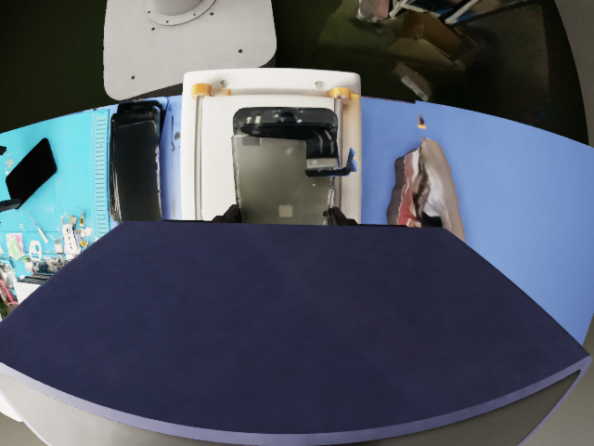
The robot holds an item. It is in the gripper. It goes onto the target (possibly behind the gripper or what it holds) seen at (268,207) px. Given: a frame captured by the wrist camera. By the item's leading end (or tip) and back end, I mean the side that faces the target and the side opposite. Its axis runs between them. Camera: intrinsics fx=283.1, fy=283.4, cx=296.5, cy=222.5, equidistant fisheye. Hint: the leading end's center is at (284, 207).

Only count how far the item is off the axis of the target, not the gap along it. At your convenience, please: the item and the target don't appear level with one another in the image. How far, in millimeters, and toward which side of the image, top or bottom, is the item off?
Toward the top, 5 mm
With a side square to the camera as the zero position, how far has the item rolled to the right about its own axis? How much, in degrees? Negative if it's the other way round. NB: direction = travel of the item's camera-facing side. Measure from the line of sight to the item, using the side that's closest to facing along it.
-1
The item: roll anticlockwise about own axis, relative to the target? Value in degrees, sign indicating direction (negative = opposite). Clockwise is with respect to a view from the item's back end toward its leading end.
0
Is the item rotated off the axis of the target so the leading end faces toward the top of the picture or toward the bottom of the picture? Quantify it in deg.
24° up
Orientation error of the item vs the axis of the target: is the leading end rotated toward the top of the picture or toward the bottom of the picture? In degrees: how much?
24° up
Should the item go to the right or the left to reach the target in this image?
The left
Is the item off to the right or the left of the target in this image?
The right
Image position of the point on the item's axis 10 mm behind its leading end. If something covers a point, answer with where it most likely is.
(284, 215)
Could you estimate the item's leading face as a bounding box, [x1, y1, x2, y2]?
[232, 107, 338, 279]
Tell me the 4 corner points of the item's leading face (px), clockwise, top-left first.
(232, 107), (338, 108), (321, 279), (246, 279)
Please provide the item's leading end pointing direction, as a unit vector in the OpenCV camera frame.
[-0.03, -0.55, 0.83]
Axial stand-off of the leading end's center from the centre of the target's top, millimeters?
Unclear from nearly end-on: about 49 to 73 mm. A look from the side would help.
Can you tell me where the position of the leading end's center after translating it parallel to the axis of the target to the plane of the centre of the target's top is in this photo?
(280, 201)
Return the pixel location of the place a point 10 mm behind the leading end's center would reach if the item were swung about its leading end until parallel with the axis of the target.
(285, 209)
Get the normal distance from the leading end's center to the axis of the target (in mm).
12
